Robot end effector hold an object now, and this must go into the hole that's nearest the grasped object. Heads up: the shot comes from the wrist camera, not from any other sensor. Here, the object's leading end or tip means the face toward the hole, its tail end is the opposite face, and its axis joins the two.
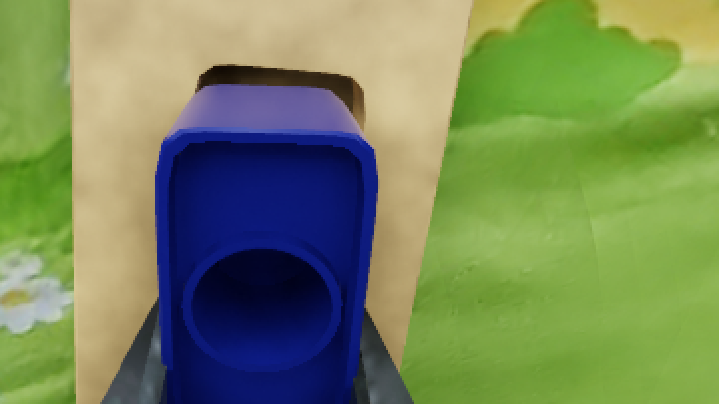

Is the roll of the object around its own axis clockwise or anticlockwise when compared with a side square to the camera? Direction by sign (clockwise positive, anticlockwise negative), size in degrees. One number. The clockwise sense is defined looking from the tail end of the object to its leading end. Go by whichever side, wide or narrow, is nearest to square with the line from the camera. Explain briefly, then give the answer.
Across its leading end, its midline runs from [189, 223] to [335, 227]
Square to the camera, that would run from [189, 225] to [335, 225]
So it's rolled about 2° clockwise
=> 2
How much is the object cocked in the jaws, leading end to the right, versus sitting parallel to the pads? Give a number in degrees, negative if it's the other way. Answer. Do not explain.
0
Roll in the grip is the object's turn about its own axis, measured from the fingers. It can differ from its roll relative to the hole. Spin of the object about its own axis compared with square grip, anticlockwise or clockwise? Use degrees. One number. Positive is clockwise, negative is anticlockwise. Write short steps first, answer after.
Across its leading end, its midline runs from [189, 223] to [335, 227]
Square in the fingers, that would run from [188, 222] to [334, 228]
So it's rolled about 1° anticlockwise
=> -1
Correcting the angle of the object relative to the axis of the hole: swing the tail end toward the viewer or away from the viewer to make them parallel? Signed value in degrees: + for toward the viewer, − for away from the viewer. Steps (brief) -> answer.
If it were straight, the object would be seen about 22° from end-on
It's seen about 27° from end-on
Its tail end leans 27 - 22 = 5° away from the viewer, so its leading end points toward the viewer
=> 5
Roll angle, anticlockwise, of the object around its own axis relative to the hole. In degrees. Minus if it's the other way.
3
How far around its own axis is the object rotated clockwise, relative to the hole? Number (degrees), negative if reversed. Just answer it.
-3
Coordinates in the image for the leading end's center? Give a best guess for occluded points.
[261, 225]
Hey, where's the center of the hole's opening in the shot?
[267, 223]
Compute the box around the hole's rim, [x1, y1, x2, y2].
[178, 60, 373, 359]
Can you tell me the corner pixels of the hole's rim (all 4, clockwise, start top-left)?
[192, 60], [373, 76], [330, 359], [178, 347]
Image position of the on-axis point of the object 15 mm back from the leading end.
[261, 275]
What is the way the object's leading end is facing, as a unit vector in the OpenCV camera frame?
[0.02, -0.42, 0.91]
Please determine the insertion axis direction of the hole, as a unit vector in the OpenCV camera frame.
[0.01, -0.35, 0.94]
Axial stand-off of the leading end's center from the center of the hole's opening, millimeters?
1.8 mm
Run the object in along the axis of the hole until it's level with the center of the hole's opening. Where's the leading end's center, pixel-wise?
[261, 221]
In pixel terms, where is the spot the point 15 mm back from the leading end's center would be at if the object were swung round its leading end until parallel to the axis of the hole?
[262, 267]
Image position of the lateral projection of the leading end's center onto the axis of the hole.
[267, 227]
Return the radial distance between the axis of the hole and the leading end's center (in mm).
1.0 mm
